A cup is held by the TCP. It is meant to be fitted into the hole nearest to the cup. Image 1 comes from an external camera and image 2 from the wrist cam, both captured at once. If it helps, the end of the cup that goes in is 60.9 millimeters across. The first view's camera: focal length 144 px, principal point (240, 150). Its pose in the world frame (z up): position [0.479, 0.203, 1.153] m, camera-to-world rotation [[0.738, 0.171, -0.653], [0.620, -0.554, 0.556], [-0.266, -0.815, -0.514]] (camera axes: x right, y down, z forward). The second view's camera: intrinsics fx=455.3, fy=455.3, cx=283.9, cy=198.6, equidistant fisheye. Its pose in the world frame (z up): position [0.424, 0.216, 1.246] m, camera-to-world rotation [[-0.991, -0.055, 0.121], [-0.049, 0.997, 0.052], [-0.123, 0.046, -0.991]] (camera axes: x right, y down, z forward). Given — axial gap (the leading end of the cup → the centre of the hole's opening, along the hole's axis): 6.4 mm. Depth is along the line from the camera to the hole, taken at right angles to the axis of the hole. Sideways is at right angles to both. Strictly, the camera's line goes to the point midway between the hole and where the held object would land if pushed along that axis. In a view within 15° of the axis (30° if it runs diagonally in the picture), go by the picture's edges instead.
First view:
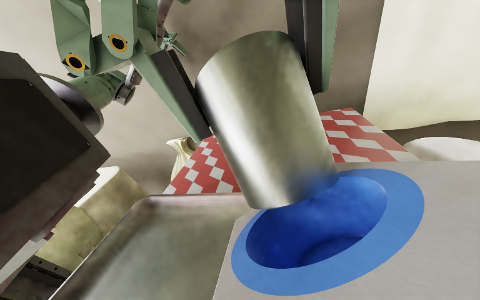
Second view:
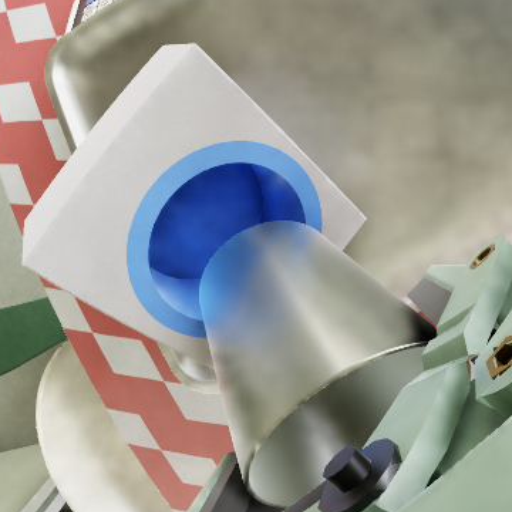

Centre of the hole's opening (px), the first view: (302, 210)
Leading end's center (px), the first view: (289, 188)
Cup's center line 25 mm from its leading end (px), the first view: (273, 150)
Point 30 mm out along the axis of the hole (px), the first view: (268, 156)
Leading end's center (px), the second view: (269, 283)
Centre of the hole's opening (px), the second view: (232, 247)
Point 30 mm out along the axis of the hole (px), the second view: (271, 283)
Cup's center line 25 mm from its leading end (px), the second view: (294, 325)
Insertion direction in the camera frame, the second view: [-0.49, -0.29, 0.82]
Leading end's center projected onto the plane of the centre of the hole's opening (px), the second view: (261, 276)
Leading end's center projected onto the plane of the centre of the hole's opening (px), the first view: (295, 198)

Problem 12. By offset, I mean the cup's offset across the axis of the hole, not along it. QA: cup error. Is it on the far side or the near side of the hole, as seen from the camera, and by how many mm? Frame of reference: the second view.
Far side, 19 mm

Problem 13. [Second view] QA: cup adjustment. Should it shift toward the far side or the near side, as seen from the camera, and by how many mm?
Near side, 19 mm

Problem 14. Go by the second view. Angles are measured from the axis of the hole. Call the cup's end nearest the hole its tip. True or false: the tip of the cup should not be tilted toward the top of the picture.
True

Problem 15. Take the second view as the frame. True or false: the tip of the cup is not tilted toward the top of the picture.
False
